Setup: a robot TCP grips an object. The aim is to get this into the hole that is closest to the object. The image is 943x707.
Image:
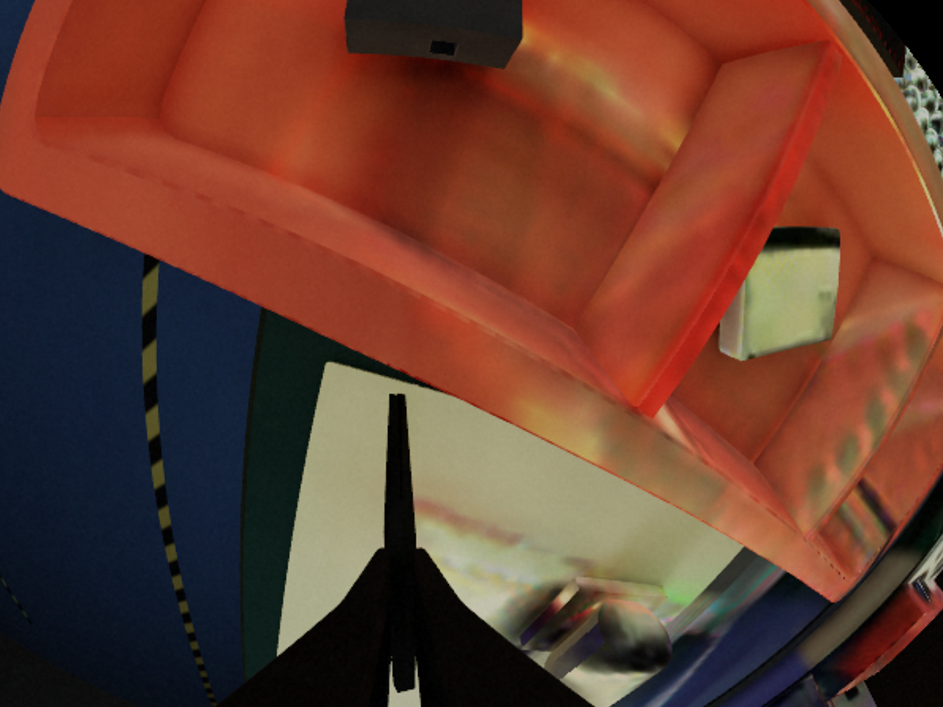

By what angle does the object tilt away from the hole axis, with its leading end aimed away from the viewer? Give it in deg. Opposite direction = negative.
7.7

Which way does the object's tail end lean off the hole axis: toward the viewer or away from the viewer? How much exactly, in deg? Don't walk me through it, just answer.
7.7° toward

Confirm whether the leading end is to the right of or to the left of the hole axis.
left

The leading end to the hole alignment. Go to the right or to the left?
right

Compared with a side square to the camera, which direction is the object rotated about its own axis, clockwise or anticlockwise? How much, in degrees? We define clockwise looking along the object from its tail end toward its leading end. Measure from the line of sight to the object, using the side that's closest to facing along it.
Can't tell exactly from this view: probably between 49.0° clockwise and 12.0° clockwise. A closer look or another angle would help.

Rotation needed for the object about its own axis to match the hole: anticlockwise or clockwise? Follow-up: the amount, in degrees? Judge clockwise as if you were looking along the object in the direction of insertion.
Unclear from this view: probably between 4.0° anticlockwise and 40.0° anticlockwise. A closer look or another angle would help.

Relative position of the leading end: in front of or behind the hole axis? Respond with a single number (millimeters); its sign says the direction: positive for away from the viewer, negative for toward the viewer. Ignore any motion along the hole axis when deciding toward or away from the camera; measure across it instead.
-0.6

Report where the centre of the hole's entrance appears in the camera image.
(443, 48)

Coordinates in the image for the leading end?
(397, 394)

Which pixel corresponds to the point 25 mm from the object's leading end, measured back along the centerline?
(398, 490)

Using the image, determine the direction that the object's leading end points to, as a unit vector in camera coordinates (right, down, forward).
[-0.01, -0.99, -0.13]

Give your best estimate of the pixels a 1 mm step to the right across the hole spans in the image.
3.8

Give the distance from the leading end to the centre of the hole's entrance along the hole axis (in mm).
95.3

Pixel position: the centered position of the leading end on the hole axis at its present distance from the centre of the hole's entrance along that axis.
(419, 394)

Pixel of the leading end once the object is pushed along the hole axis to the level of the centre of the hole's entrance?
(422, 45)

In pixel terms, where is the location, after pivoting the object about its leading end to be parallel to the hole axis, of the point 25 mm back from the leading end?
(392, 486)
